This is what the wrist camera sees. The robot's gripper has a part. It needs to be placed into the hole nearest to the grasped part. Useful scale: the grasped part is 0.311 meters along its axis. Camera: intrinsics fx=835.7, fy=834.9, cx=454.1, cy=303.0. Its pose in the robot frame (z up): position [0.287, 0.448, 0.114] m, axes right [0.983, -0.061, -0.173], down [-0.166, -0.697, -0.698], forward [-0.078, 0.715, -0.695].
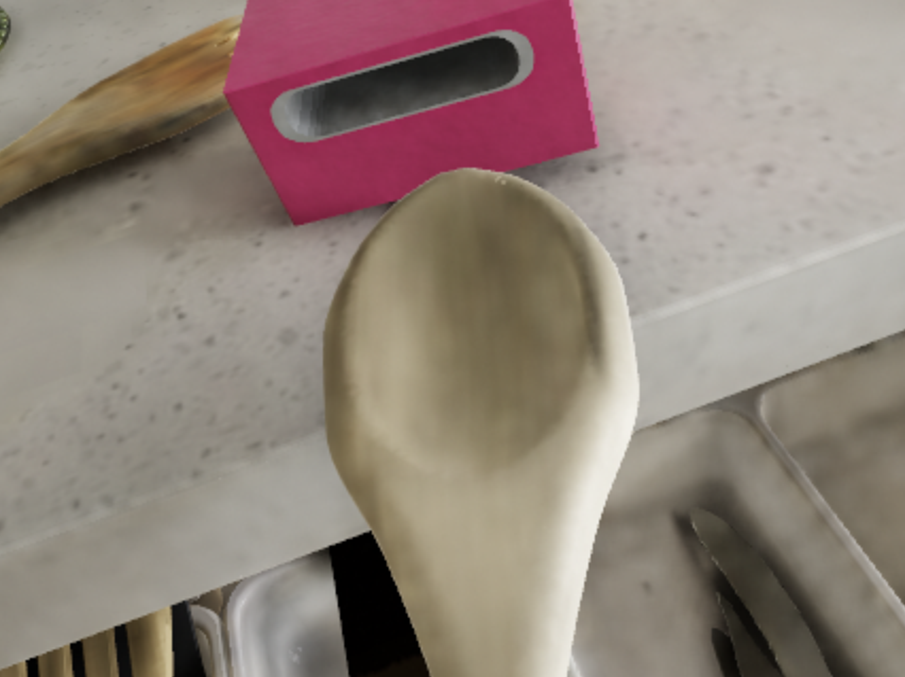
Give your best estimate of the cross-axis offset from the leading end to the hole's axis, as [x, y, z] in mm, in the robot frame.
[-10.1, 0.0, 3.2]
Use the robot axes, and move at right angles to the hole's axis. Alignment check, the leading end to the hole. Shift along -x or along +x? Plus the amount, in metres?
-x, 0.0101 m
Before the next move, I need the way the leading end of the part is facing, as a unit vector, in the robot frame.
[0.02, 0.98, 0.20]
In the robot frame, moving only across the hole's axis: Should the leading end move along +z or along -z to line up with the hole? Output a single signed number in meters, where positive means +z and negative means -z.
0.0032
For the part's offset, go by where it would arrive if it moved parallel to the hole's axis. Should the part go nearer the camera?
Yes
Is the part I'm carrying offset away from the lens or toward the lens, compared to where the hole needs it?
It's offset away from the lens.
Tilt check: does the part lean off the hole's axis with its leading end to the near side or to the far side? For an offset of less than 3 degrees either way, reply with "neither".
near side
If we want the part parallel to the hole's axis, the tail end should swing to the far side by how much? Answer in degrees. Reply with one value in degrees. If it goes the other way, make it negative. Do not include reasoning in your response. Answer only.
-11.4
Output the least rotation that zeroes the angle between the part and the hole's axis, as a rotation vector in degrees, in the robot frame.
[-11, 0, 1]
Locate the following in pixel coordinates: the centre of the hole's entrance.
[400, 88]
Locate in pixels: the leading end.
[455, 177]
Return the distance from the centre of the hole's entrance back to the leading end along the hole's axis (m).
0.0329 m
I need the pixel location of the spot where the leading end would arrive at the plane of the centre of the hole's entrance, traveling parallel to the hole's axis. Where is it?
[447, 93]
